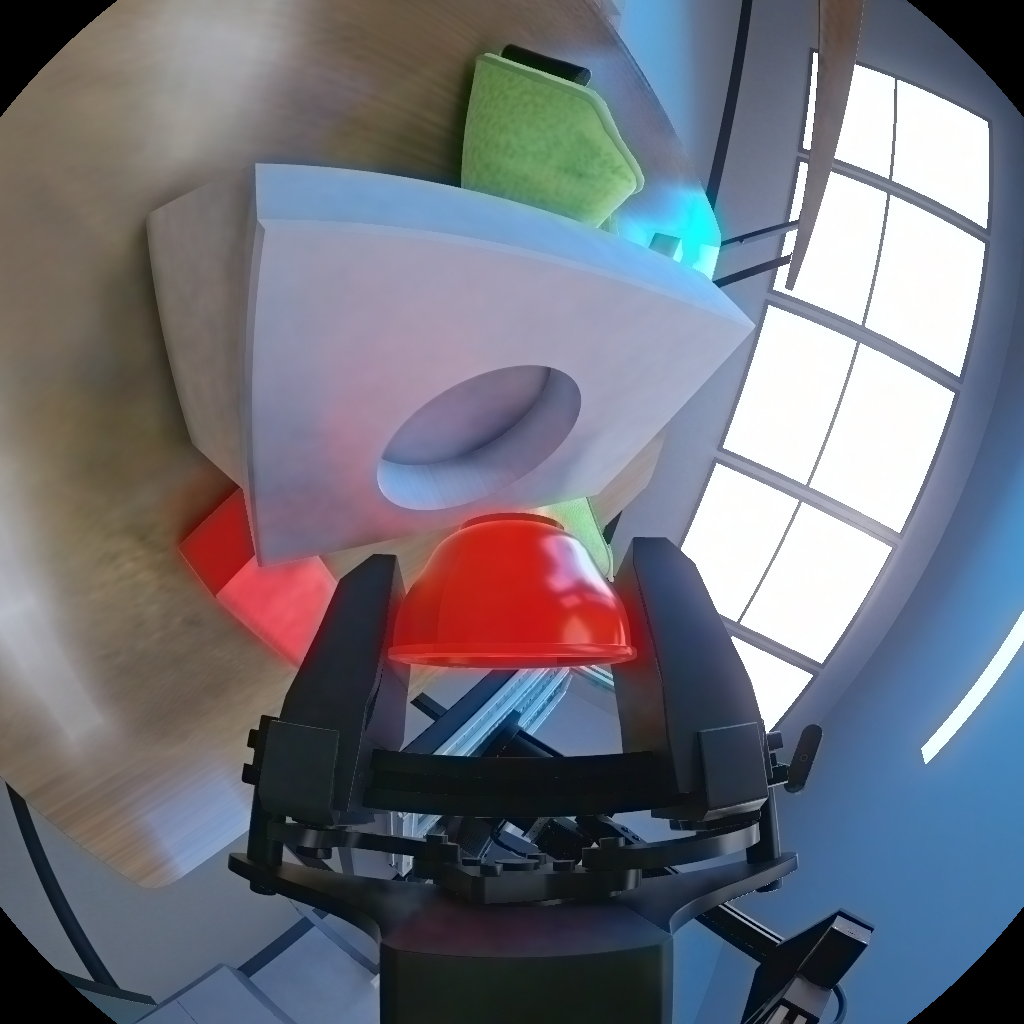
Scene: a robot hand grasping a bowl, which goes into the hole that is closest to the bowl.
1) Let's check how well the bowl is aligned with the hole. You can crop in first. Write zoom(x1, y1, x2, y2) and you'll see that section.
zoom(230, 270, 750, 790)
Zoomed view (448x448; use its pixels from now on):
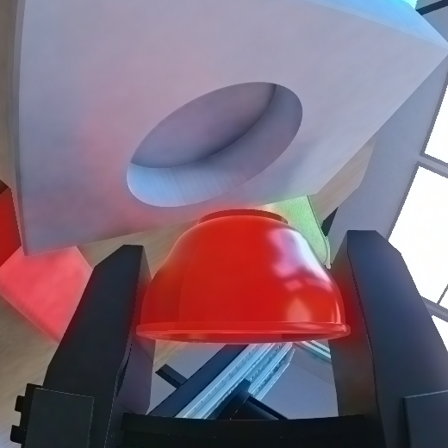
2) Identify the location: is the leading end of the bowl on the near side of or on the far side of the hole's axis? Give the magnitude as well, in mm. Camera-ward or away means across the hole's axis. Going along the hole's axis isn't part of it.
far side, 19.4 mm
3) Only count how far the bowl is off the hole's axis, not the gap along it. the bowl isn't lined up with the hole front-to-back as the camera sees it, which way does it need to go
forward, toward the camera
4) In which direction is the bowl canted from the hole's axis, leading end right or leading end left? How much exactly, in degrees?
right, 25 degrees
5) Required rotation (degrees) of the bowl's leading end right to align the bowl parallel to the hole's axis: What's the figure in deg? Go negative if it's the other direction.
-25
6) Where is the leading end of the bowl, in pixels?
(242, 226)
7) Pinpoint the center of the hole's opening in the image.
(219, 153)
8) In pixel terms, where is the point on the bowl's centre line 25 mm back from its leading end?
(243, 331)
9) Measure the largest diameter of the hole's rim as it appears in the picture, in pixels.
192 px
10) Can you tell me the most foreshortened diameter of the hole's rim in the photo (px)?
97 px
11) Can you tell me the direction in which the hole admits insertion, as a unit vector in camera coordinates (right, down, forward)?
[-0.43, -0.83, 0.35]
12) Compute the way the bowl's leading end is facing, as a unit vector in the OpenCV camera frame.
[0.00, -0.92, 0.38]
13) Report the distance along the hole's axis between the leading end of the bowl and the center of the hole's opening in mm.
9.7 mm
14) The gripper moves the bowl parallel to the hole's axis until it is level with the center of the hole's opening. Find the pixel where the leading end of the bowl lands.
(225, 193)
